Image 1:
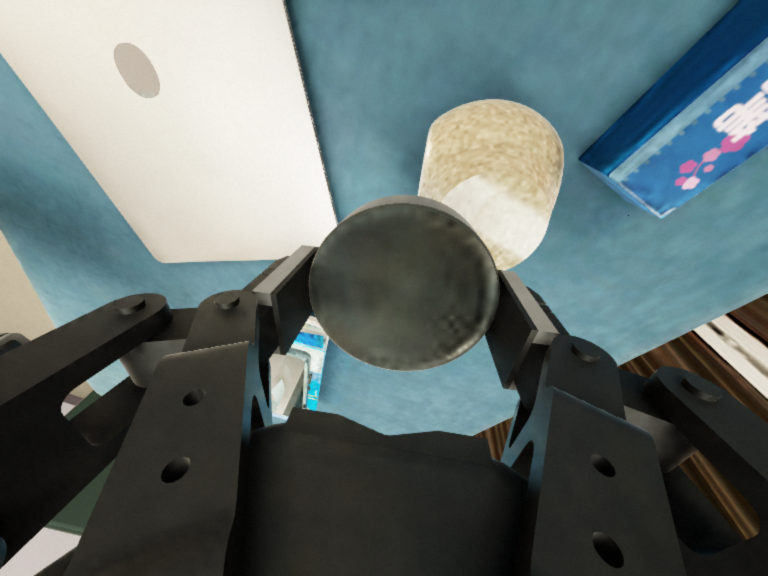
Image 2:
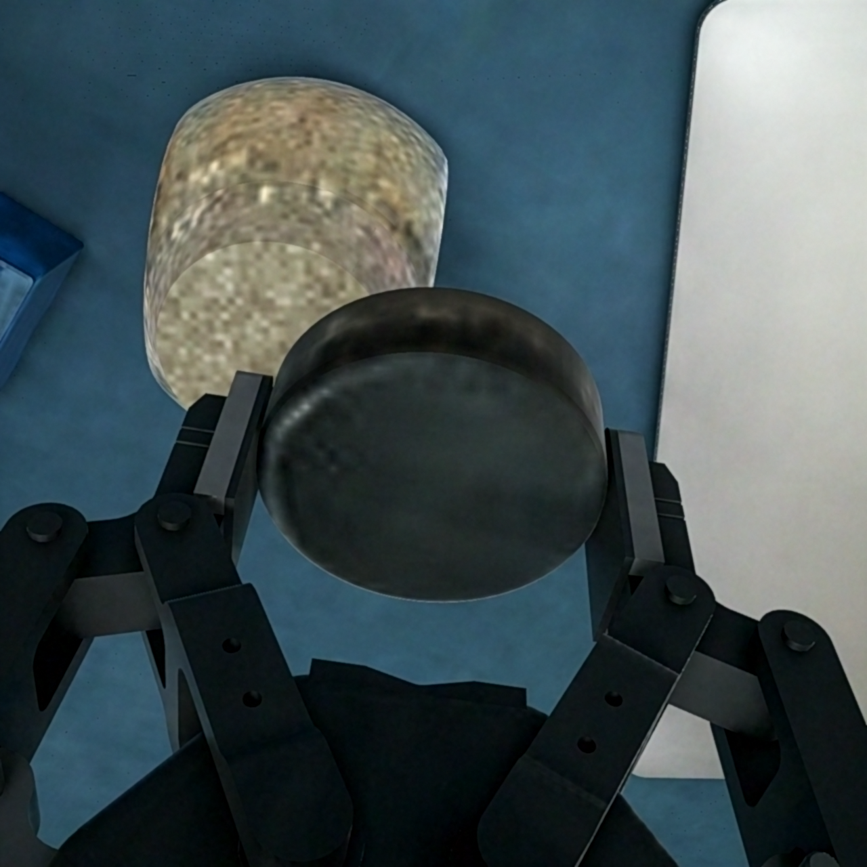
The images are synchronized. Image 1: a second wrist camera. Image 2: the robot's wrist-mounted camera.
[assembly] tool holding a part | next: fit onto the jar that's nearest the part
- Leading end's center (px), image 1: x=402, y=279
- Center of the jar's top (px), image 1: x=486, y=229
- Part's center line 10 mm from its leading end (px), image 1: x=401, y=290
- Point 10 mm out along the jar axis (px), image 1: x=490, y=239
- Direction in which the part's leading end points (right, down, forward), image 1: [0.11, -0.47, 0.88]
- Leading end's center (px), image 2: x=435, y=425
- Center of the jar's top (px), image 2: x=273, y=352
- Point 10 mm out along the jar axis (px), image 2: x=267, y=372
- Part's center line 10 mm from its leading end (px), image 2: x=432, y=458
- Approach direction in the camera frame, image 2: [0.02, -0.52, 0.85]
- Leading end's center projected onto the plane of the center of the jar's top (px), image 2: x=438, y=341
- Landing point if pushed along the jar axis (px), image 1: x=408, y=237

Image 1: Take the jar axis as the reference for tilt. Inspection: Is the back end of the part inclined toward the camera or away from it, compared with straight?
The back end is inclined 9° toward the camera.
